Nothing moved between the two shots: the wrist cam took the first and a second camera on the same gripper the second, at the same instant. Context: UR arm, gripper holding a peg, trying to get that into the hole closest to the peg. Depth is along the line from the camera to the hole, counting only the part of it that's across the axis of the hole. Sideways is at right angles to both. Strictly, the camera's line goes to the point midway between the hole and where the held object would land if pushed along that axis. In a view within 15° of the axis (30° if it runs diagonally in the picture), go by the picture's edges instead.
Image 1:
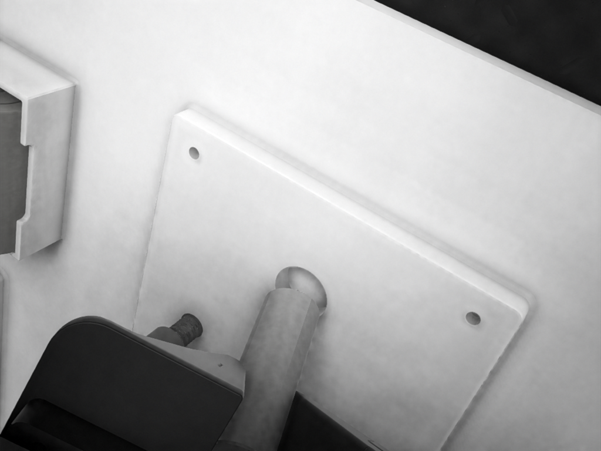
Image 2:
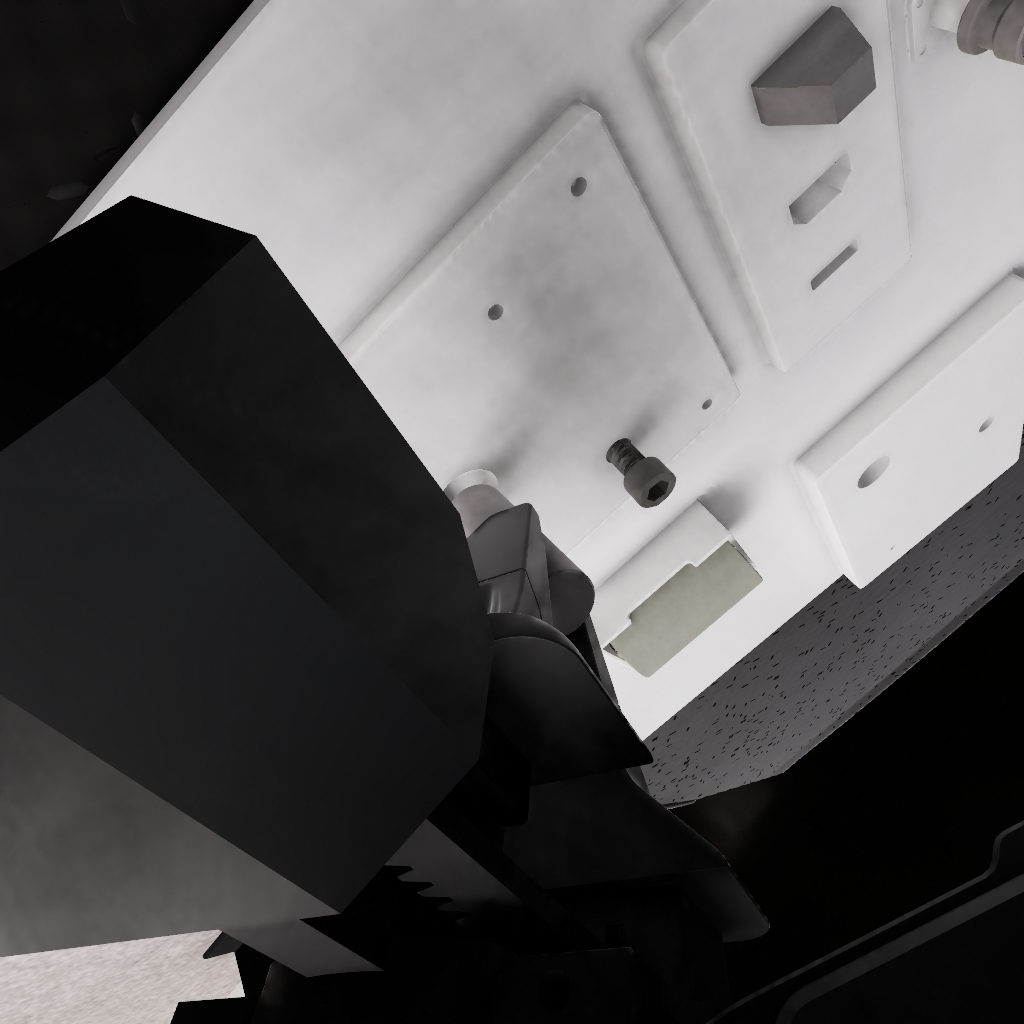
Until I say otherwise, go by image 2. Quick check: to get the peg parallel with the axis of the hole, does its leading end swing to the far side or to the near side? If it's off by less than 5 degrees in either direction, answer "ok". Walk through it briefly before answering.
If it were straight, the peg would be seen about 51° from end-on
It's seen about 31° from end-on
Its rear end leans 51 - 31 = 20° to the near side, so its leading end points to the far side
So: Near side

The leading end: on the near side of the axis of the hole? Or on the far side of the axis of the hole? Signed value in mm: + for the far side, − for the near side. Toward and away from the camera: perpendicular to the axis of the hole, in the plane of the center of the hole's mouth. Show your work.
Image 2: leading end at [476, 512], hole at [469, 495]
Image 1: leading end at [292, 307], hole at [300, 293]
Let g be the gap along the axis, d the offset away from image 2's camera, and s the offset to the right in image 2
s ≈ -0.9 mm
In image 2 it looks 4.7 mm out along the axis: 0.76 g + 0.65 d = 4.7
In image 1 it looks 1.3 mm across the axis (down is positive): -0.99 d + 0.11 s = 1.3
Solving: g = 7.4 mm, d = -1.4 mm
So: -1.4

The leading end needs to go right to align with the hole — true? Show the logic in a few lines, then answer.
Leading end at [476, 512], hole at [469, 495]
Gap along the axis ≈ 7.4 mm
Pushed straight in, it lands at [464, 494]
Its miss has a component of 3.5 px left
Scale that way ≈ 3.73 px/mm
Offset = 3.5 / 3.73 = 0.9 mm
So: Yes
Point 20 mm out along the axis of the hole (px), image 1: [262, 328]
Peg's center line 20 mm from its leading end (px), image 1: [272, 363]
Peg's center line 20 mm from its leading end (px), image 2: [505, 544]
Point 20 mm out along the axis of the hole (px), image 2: [503, 545]
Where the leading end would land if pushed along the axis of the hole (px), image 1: [305, 295]
